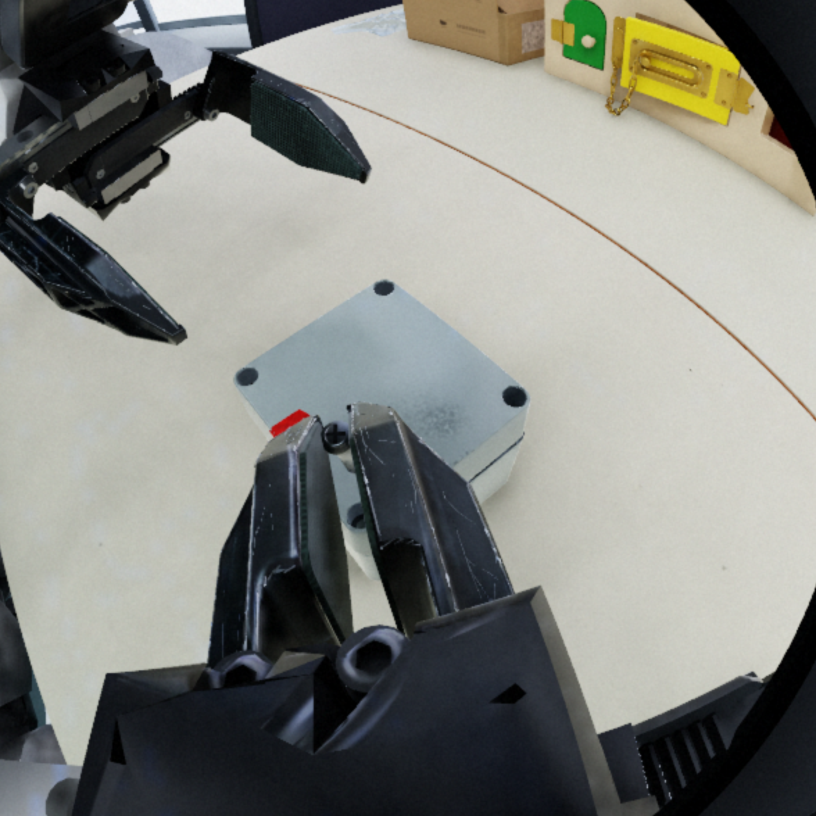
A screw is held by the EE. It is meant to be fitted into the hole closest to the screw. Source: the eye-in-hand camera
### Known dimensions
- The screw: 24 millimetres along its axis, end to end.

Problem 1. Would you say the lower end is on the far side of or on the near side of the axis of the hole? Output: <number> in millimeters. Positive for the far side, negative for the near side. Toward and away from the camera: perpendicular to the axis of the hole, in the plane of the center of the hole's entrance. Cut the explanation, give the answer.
+2.3
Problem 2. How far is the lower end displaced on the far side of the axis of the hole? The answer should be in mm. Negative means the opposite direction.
+2.3
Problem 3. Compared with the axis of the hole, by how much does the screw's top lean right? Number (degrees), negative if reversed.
-5
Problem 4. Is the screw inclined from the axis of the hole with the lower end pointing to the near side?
no
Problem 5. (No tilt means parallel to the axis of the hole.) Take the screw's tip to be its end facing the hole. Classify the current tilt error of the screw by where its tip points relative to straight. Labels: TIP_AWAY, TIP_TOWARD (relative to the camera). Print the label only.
TIP_AWAY
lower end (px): (355, 466)
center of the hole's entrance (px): (360, 515)
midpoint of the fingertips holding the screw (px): (335, 418)
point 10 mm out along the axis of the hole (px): (356, 501)
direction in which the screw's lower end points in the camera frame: [0.30, 0.32, 0.90]
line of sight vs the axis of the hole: 22 degrees
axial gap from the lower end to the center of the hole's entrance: 25.7 mm
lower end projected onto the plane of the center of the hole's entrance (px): (365, 506)
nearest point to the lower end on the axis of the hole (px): (349, 476)
